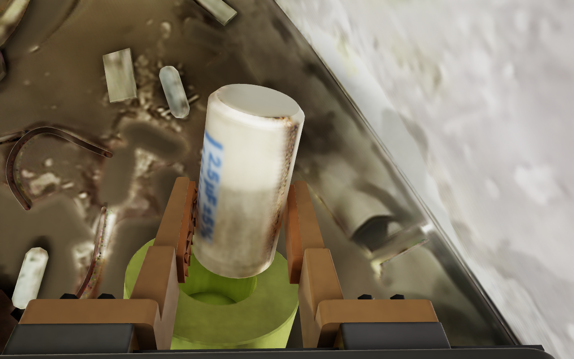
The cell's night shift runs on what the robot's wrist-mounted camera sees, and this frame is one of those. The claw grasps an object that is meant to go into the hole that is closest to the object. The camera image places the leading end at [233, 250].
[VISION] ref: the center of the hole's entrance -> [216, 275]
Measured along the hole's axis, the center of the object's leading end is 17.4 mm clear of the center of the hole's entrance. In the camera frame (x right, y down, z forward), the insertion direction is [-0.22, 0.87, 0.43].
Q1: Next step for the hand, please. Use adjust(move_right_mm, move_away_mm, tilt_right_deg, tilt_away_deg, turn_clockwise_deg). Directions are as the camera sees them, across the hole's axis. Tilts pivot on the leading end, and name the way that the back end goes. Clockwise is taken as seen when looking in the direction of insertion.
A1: adjust(-4.4, 5.6, 1, 4, 0)

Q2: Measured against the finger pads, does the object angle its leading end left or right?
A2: left
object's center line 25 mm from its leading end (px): [244, 194]
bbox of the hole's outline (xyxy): [175, 250, 256, 304]
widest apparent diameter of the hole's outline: 82 px
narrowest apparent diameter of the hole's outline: 54 px
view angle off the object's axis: 49°
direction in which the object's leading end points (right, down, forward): [-0.21, 0.84, 0.50]
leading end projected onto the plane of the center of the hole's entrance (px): [226, 286]
